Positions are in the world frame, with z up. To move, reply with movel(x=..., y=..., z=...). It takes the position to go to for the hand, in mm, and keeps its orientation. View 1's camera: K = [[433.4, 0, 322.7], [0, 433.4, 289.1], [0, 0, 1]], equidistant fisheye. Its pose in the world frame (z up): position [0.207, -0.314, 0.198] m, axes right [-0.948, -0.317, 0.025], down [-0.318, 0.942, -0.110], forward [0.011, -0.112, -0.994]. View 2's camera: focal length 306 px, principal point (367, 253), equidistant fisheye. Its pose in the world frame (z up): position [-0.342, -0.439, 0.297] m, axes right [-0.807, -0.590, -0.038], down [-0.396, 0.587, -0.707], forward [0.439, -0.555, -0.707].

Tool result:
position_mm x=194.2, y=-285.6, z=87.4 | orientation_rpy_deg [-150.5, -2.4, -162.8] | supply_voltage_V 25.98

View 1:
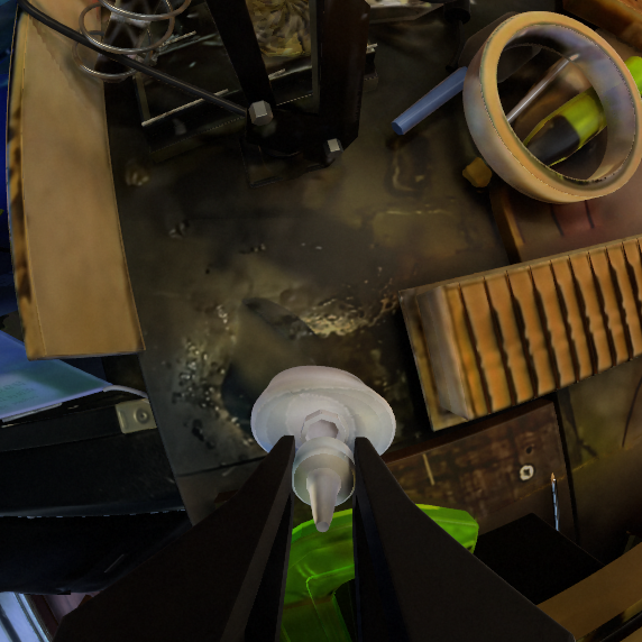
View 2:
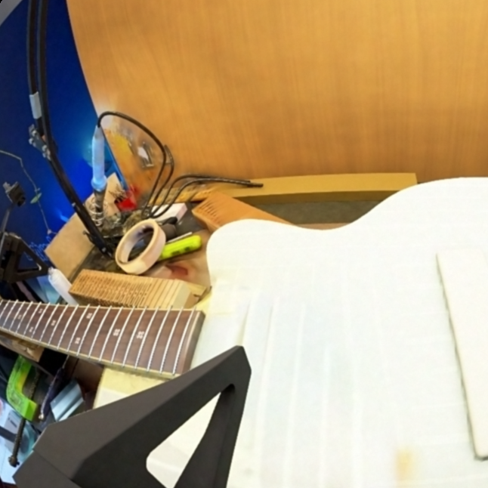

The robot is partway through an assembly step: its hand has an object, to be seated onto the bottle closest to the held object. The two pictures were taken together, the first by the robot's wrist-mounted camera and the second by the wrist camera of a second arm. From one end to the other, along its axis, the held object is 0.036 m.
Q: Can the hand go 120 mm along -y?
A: movel(x=194.2, y=-405.6, z=87.4)
